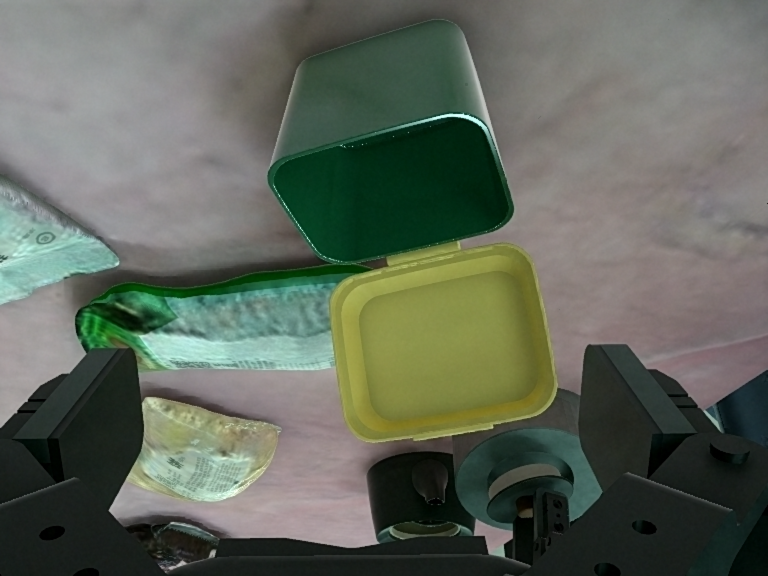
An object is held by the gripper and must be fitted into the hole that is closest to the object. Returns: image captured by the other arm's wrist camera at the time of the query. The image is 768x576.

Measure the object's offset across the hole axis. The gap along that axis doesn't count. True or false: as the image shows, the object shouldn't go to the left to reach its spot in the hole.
True

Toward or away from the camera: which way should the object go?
Away from the camera

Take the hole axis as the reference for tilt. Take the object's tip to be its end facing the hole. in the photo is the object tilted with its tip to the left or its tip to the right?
left

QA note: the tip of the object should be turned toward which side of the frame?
Right

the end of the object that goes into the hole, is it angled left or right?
left

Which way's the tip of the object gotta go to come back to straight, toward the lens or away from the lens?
Away

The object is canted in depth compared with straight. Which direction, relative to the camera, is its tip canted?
Toward the camera
